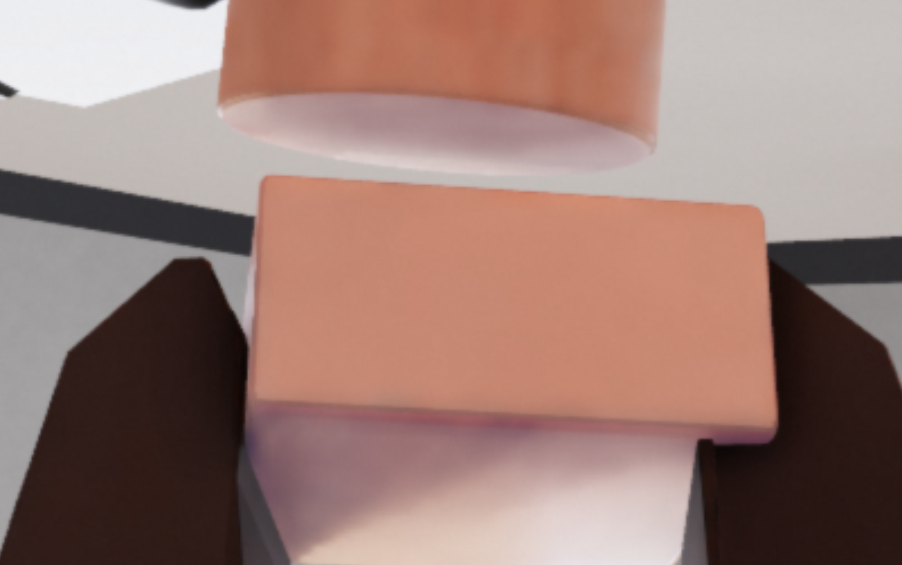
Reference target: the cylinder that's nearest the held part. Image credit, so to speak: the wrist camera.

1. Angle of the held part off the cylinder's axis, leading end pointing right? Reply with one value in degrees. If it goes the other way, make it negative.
-4
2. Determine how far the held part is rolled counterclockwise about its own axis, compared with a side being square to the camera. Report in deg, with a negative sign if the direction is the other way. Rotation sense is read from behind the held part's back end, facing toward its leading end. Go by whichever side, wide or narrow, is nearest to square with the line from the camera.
-8
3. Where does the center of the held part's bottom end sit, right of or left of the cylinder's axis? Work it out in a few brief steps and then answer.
Leading end at (478, 286), cylinder at (435, 139)
Gap along the axis ≈ 9.5 mm
Pushed straight on, it lands at (490, 142)
Its miss has a component of 55.3 px right
Scale that way ≈ 15.23 px/mm
Offset = 55.3 / 15.23 = 3.6 mm
Answer: Right
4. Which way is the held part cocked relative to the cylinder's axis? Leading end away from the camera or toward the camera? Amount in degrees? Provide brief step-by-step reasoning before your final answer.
If it were straight, the held part would be seen about 84° from end-on
It's seen about 65° from end-on
Its back end leans 84 - 65 = 19° toward the camera, so its leading end points away from the camera
Answer: 19° away
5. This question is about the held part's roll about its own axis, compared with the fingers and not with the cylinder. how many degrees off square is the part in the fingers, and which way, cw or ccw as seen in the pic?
11° cw
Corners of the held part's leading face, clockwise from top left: (259, 165), (765, 197), (656, 384), (238, 360)
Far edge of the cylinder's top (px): (435, 173)
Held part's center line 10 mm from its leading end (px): (479, 433)
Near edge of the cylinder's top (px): (435, 97)
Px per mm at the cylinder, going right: 15.2
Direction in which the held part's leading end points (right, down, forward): [0.02, -0.87, 0.50]
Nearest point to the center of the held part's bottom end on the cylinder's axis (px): (423, 282)
